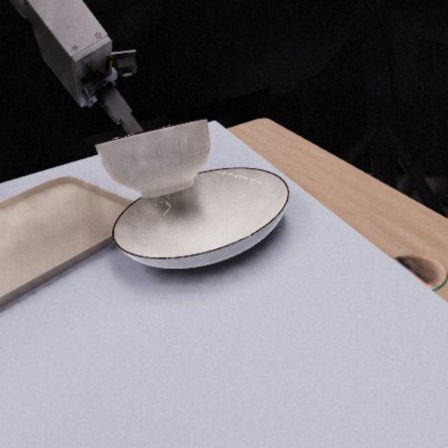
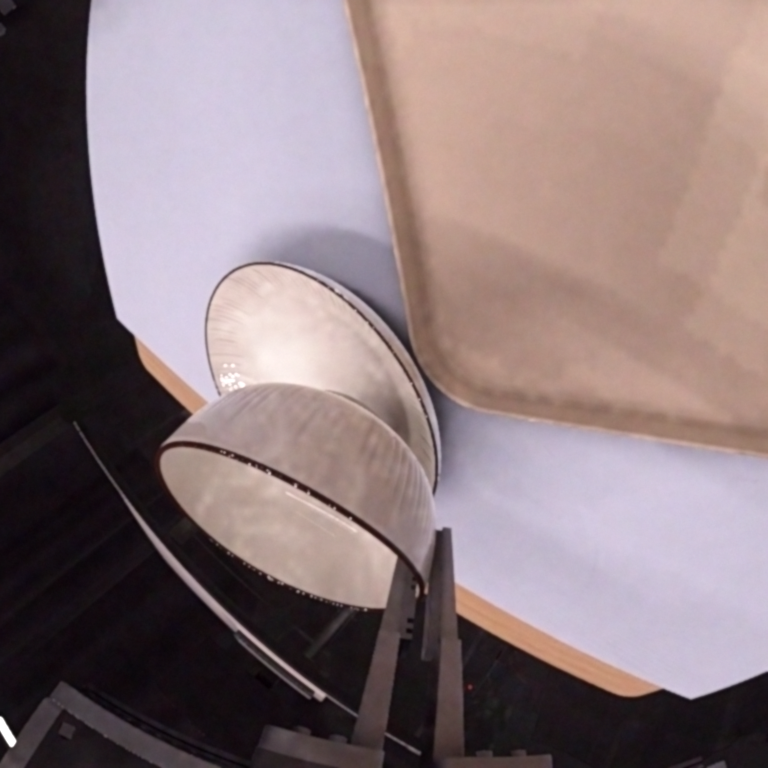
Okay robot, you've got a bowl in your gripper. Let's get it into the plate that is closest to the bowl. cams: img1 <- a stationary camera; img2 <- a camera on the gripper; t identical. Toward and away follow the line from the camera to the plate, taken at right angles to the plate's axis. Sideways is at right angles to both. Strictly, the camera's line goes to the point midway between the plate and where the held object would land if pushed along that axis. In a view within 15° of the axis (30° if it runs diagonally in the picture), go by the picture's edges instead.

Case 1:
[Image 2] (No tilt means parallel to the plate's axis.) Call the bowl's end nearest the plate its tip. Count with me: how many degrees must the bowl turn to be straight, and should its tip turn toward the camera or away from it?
5 degrees, toward the camera.
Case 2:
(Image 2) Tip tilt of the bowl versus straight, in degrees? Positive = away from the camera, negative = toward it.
+5°
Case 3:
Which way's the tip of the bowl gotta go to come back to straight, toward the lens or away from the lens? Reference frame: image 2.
Toward
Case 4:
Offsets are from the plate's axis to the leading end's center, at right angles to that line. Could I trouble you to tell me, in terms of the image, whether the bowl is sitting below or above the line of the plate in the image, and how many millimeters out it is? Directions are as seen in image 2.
Below, 20.9 mm
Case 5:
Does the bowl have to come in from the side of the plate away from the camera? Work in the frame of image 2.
No
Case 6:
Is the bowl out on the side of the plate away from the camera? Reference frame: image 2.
No
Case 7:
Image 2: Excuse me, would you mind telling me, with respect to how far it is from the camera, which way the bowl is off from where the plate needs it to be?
Too near the camera
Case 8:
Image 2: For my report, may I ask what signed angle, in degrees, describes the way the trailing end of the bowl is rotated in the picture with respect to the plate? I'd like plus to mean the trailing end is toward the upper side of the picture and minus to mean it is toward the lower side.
-15°
